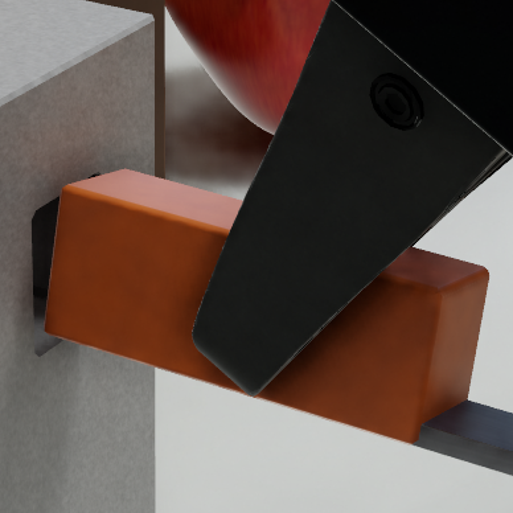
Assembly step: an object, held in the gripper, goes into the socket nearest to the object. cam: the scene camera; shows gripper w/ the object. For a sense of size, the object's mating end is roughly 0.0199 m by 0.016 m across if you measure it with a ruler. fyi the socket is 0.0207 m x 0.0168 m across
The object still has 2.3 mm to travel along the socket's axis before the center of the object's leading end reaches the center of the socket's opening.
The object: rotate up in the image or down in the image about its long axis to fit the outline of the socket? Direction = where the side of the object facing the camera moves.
Down

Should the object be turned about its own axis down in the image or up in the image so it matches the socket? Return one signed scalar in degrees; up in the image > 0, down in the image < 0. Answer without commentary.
-12

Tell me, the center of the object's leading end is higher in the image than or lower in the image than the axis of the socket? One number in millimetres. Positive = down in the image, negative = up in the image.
-2

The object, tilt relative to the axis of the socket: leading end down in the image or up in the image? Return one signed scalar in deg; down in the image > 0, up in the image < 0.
-1

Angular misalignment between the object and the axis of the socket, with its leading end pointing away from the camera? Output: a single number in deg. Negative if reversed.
-1

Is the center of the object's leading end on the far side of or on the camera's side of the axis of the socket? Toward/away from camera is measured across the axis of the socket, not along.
Camera's side

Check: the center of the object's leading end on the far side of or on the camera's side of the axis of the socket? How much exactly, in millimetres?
Camera's side, 2 mm

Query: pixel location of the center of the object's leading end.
(81, 249)

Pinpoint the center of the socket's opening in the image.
(68, 264)

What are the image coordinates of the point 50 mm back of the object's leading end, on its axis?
(432, 350)

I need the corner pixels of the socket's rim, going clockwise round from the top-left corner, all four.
(31, 213), (102, 168), (104, 311), (34, 360)

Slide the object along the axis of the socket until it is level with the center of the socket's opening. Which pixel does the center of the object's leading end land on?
(66, 245)

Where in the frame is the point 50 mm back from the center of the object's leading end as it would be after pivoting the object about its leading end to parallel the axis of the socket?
(431, 339)

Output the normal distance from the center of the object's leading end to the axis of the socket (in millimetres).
3 mm
